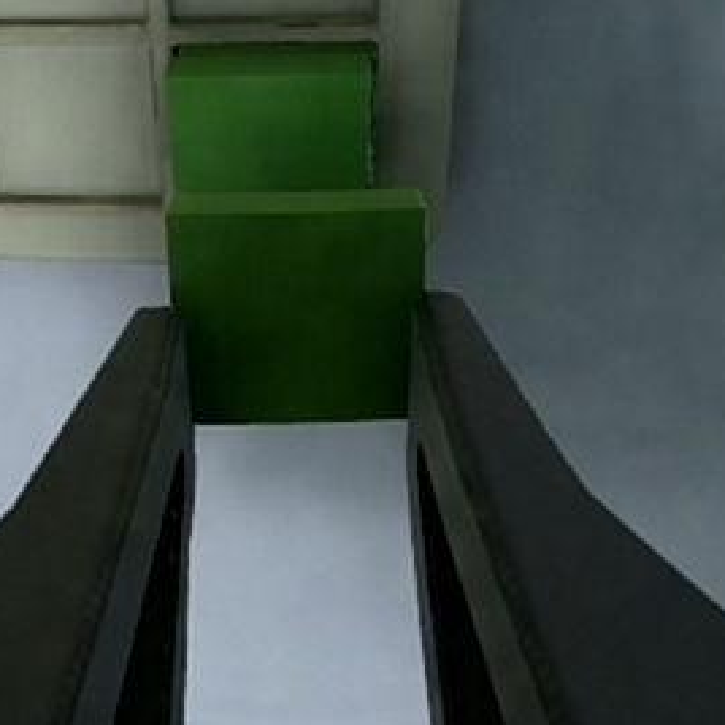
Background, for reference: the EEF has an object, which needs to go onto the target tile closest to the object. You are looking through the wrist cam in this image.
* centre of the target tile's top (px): [270, 161]
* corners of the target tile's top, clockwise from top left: [161, 76], [372, 71], [368, 236], [177, 240]
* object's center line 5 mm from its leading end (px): [298, 323]
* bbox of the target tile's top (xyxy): [161, 71, 372, 240]
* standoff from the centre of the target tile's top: 25.8 mm
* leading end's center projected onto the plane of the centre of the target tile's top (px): [292, 161]
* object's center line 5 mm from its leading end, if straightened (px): [298, 332]
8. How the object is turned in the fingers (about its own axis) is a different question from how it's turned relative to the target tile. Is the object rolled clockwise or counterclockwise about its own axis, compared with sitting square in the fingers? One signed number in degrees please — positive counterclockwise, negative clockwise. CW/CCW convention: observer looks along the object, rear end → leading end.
0
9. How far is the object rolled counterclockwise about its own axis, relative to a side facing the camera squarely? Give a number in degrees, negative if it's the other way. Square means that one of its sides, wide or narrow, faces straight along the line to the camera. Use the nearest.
-1
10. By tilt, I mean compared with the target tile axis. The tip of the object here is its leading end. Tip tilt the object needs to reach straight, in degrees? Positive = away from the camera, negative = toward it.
-14°
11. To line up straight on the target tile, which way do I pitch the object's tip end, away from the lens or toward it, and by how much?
Toward the lens, 14°
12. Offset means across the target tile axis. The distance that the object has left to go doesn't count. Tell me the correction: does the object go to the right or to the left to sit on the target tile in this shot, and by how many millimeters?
To the left, 2.8 millimeters
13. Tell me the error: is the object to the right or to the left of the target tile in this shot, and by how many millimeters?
To the right, 2.8 millimeters
